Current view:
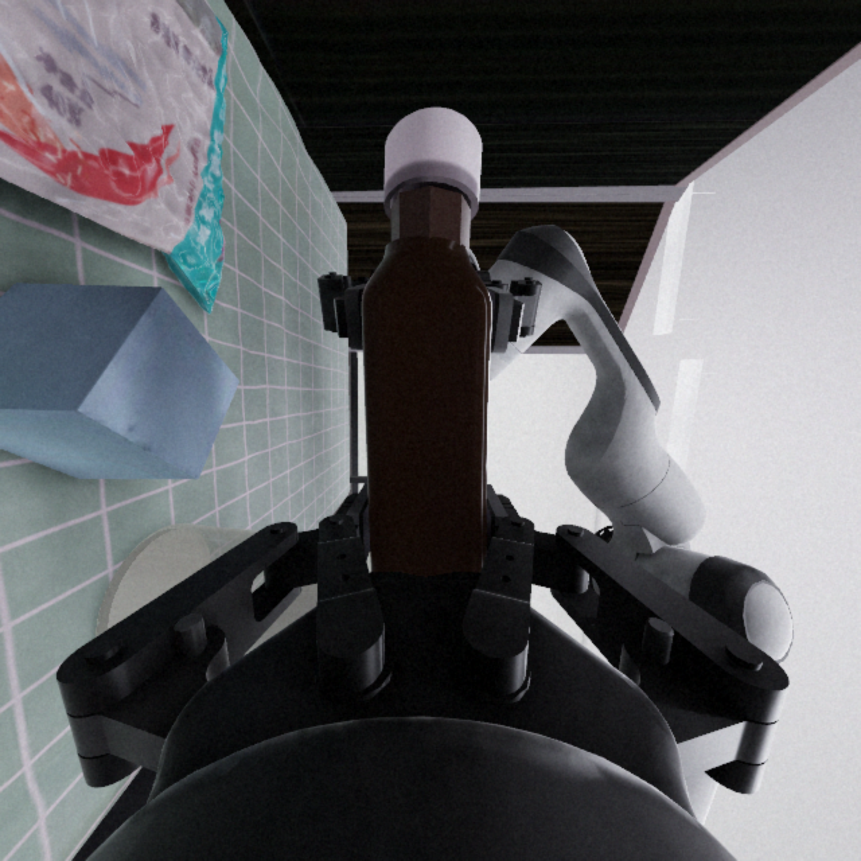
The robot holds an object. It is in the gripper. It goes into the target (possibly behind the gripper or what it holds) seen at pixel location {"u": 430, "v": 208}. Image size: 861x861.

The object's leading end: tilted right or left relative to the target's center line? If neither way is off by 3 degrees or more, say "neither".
neither
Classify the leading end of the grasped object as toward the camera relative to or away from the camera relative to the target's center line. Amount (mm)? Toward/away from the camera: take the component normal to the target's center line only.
toward, 3.4 mm
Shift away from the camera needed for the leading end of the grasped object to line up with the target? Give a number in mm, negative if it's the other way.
3.4
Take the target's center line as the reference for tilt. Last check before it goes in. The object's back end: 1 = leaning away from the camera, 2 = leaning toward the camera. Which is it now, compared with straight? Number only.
1
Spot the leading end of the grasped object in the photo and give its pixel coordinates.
(430, 208)
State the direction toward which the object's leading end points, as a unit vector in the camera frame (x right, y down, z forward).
[0.01, -0.98, -0.19]
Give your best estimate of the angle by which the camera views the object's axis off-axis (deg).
65 degrees
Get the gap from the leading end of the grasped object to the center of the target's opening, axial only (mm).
2.1 mm
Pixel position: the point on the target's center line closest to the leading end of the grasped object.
(430, 213)
